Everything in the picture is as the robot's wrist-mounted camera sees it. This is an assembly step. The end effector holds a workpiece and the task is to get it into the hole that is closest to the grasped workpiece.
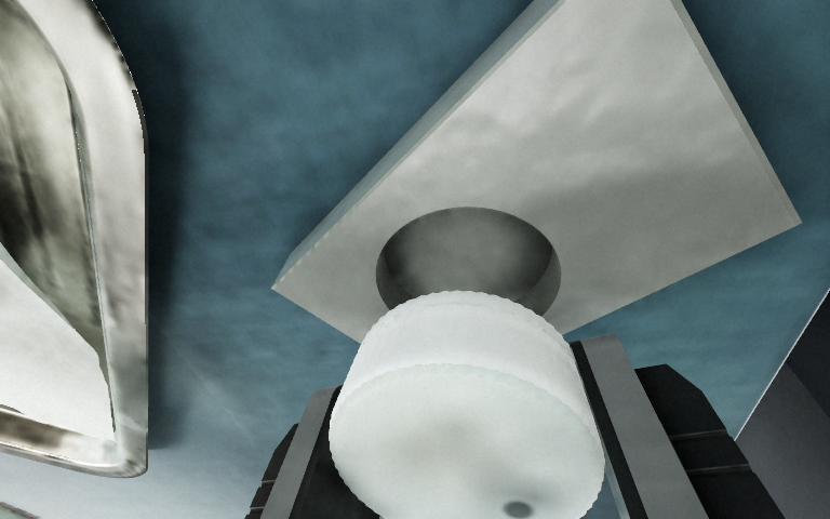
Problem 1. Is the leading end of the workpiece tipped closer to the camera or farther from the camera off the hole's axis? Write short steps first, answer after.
Leading end at (463, 382)
10 mm back along its center line: (460, 427)
If it were straight, that would be at (463, 436)
The difference has a component of 6.9 px closer to the camera
At about 2.89 px/mm, that's 6.9 / 2.89 = 2.4 mm
Its rear end leans asin(2.4 / 10) = 14° that way, so its leading end points farther from the camera
Answer: Farther
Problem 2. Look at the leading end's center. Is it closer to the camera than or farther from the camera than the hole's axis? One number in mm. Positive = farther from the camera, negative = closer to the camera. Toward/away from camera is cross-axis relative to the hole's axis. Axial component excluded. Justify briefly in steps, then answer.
Leading end at (463, 382), hole at (465, 284)
Gap along the axis ≈ 23.3 mm
Pushed straight in, it lands at (463, 294)
Its miss has a component of 10.1 px farther from the camera
Scale that way ≈ 3.09 px/mm
Offset = 10.1 / 3.09 = 3.3 mm
Answer: 3.3
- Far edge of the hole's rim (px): (465, 342)
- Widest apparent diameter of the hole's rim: 185 px
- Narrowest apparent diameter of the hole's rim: 135 px
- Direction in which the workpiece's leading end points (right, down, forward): [0.16, -0.44, 0.88]
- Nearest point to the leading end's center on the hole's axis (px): (465, 373)
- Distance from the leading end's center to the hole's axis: 3.3 mm
